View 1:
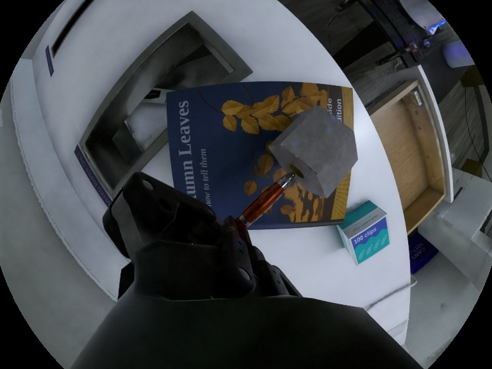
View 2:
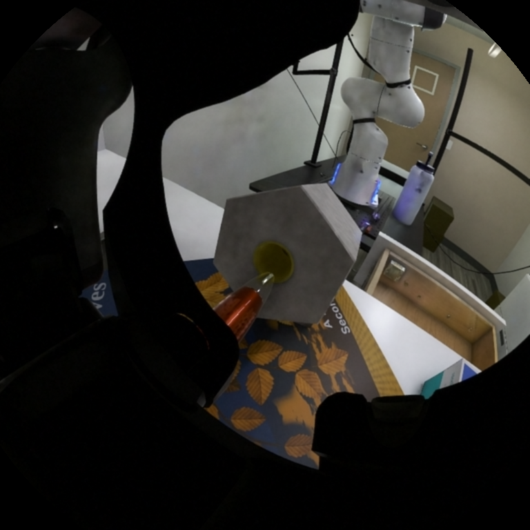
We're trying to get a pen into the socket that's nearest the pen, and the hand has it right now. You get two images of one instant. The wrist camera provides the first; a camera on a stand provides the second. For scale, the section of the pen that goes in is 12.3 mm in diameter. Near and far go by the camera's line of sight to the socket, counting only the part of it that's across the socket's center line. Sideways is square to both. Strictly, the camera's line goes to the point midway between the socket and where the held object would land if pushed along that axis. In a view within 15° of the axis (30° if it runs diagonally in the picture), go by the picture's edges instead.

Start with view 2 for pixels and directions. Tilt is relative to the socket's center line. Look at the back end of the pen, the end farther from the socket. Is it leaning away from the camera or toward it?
Away

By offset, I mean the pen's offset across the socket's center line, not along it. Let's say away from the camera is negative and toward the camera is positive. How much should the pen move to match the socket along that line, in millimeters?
+4 mm

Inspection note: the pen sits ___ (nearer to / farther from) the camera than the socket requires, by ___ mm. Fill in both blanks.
Farther from, 4 mm

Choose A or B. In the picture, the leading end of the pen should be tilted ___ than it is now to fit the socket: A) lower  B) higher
A

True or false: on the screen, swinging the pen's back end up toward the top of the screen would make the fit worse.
False

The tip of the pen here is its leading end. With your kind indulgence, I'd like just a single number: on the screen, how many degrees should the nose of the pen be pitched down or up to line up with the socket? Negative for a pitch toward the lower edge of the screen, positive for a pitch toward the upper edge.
-4°

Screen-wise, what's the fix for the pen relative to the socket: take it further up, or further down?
Take it further up on the screen.
